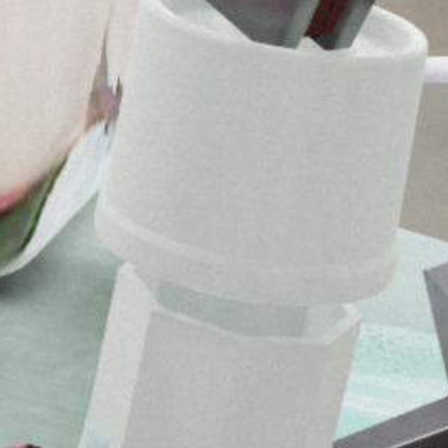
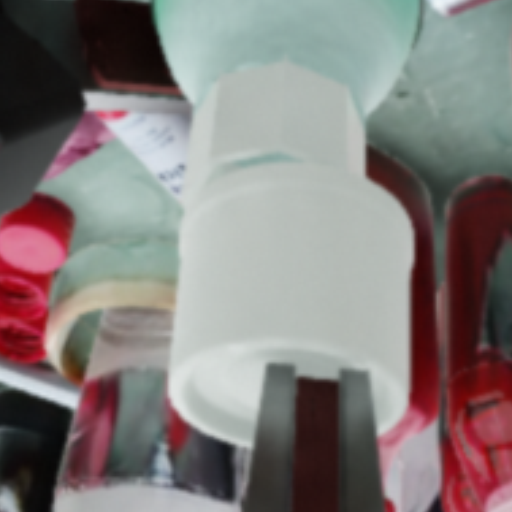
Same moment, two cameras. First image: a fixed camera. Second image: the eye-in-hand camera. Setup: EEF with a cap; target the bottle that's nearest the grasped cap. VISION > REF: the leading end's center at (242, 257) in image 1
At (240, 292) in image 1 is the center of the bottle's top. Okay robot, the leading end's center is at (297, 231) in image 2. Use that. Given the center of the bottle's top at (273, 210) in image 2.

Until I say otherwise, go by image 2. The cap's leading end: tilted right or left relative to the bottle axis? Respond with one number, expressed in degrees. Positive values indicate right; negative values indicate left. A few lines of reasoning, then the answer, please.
Leading end at (297, 231)
10 mm back along its center line: (293, 293)
If it were straight, that would be at (294, 290)
The difference has a component of 0.7 px left
At about 7.79 px/mm, that's 0.7 / 7.79 = 0.1 mm
Its rear end leans asin(0.1 / 10) = 1° that way, so its leading end points right
Final answer: +1
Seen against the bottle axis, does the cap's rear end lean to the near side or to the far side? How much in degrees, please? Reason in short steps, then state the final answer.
If it were straight, the cap would be seen about 49° from end-on
It's seen about 53° from end-on
Its rear end leans 53 - 49 = 4° to the far side, so its leading end points to the near side
Final answer: 4° to the far side
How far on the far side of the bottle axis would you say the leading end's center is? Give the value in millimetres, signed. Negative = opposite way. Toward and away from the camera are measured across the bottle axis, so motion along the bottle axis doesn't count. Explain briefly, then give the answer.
Image 2: leading end at (297, 231), bottle at (273, 210)
Image 1: leading end at (242, 257), bottle at (240, 292)
Let g be the gap along the axis, d the offset away from image 2's camera, and s the offset to the right in image 2
s ≈ 3.4 mm
In image 2 it looks 2.6 mm out along the axis: 0.75 g + 0.66 d - 0.01 s = 2.6
In image 1 it looks -0.6 mm across the axis (right is positive): -0.79 d - 0.61 s = -0.6
Solving: g = 5.2 mm, d = -1.9 mm
Final answer: -1.9
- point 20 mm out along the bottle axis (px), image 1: (280, 114)
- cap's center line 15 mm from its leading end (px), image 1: (266, 119)
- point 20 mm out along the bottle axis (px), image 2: (266, 328)
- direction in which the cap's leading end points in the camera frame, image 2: [0.04, -0.81, 0.59]
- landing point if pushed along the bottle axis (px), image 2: (298, 202)
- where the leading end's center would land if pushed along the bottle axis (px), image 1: (231, 304)
